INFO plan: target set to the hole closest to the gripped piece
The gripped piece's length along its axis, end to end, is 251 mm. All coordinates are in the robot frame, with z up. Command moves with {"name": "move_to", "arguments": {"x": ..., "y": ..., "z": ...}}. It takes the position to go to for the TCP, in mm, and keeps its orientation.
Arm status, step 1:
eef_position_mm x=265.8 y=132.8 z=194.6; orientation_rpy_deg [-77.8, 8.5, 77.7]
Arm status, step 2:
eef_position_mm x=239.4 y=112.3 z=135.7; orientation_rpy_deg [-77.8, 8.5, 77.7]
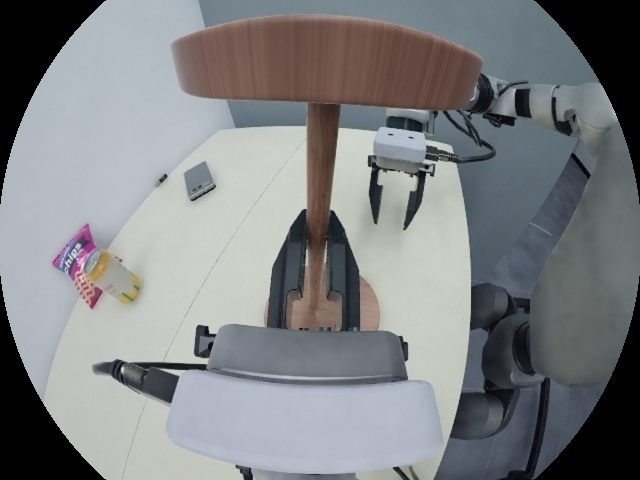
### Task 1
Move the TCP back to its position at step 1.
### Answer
{"name": "move_to", "arguments": {"x": 265.8, "y": 132.8, "z": 194.6}}
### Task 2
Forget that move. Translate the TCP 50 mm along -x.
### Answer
{"name": "move_to", "arguments": {"x": 189.4, "y": 112.3, "z": 135.7}}
